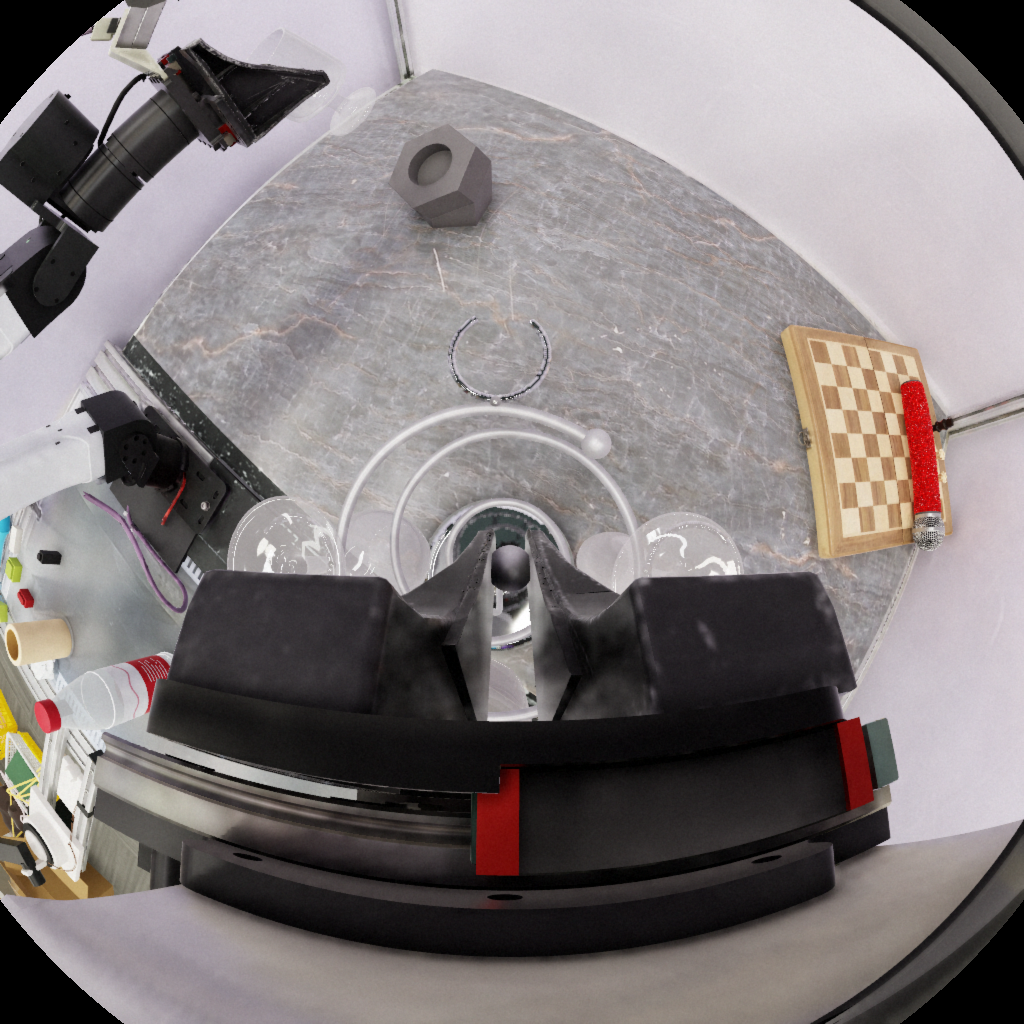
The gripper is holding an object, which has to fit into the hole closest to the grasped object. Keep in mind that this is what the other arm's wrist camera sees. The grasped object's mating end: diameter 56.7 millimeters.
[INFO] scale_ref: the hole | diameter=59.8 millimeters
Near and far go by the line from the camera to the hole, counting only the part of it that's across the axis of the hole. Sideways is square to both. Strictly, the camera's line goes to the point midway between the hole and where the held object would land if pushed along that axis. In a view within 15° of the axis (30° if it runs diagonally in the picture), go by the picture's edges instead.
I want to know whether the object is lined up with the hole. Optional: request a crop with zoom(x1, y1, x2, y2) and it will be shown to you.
zoom(280, 30, 500, 250)
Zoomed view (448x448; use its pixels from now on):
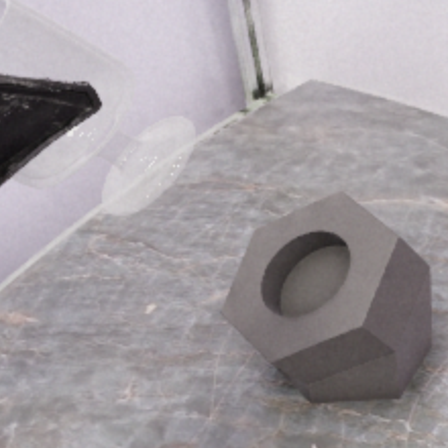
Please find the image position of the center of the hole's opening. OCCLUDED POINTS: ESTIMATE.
[304, 273]
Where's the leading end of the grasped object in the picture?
[151, 167]
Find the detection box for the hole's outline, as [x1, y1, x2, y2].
[261, 231, 350, 317]
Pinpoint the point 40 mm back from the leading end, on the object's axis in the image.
[86, 130]
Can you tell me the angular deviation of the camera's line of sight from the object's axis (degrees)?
62 degrees
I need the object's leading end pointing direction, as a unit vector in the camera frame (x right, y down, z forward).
[0.46, -0.15, 0.88]
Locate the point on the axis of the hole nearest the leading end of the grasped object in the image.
[142, 165]
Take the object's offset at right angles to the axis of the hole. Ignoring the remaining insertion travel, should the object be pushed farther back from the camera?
Yes.
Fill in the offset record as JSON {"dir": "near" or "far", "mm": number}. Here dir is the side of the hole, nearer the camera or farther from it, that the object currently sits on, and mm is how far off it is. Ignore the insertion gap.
{"dir": "near", "mm": 6.6}
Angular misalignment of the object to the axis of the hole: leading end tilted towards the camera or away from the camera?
towards
